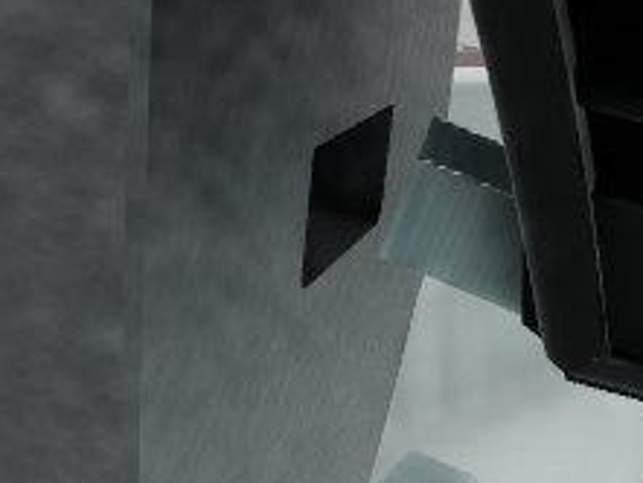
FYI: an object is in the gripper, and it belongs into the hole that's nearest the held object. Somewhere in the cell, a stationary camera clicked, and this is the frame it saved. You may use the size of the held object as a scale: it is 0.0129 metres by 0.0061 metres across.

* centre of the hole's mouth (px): [351, 189]
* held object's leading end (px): [407, 180]
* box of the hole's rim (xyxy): [299, 102, 394, 294]
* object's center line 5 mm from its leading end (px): [486, 213]
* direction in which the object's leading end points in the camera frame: [-0.91, -0.39, 0.14]
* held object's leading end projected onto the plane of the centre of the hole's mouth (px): [339, 166]
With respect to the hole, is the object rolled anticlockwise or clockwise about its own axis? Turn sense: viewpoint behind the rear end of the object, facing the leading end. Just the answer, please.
clockwise
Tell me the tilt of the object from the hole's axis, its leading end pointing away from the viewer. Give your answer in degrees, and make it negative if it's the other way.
-13
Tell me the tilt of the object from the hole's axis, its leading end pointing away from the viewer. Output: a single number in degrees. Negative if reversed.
-13
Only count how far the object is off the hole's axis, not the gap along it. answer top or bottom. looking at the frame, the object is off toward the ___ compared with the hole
top
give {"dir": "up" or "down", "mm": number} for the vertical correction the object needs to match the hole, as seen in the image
{"dir": "down", "mm": 1.3}
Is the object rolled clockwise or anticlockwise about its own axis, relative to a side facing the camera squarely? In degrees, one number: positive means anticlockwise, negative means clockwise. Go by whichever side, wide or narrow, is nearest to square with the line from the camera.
15
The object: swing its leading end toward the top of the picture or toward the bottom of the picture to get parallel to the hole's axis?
down
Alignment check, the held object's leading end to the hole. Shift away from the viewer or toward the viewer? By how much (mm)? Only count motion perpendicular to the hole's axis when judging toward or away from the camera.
away, 3.4 mm
